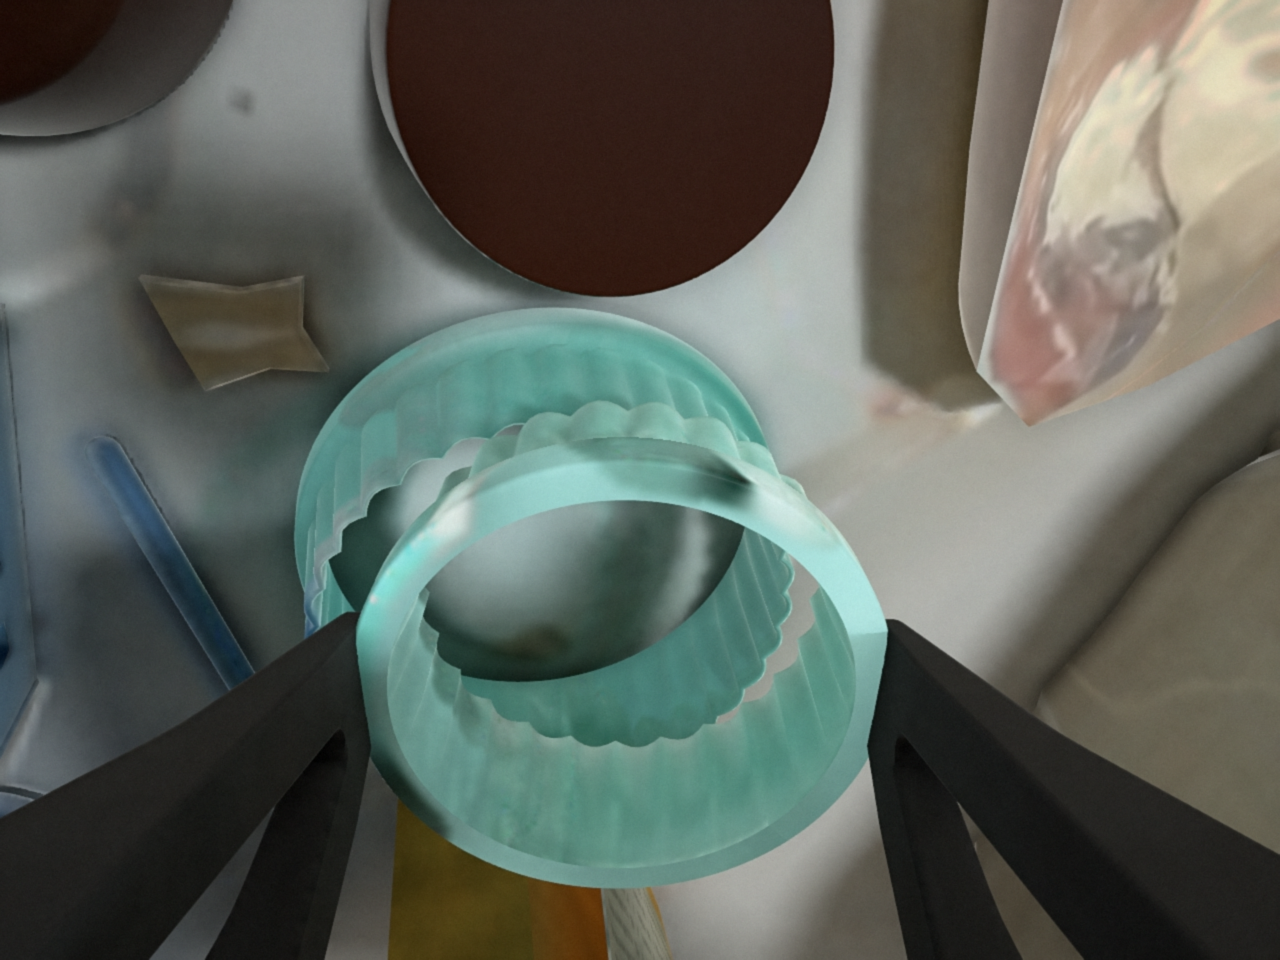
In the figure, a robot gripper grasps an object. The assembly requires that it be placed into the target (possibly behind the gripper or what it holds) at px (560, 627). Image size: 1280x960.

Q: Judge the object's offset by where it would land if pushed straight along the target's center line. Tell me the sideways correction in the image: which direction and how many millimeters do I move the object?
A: Left, 10.4 mm

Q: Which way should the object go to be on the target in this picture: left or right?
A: left

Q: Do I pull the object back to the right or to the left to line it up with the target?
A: left

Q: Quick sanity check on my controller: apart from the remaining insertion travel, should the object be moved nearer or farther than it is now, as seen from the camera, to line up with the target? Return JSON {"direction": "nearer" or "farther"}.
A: {"direction": "farther"}

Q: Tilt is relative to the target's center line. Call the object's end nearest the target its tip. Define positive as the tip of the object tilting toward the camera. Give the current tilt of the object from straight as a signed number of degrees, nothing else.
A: -4

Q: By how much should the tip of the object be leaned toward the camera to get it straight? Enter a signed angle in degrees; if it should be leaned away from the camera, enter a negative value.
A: 4°

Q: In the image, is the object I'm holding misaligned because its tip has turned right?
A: Yes

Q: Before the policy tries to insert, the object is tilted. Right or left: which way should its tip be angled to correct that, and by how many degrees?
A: Left, 8 degrees
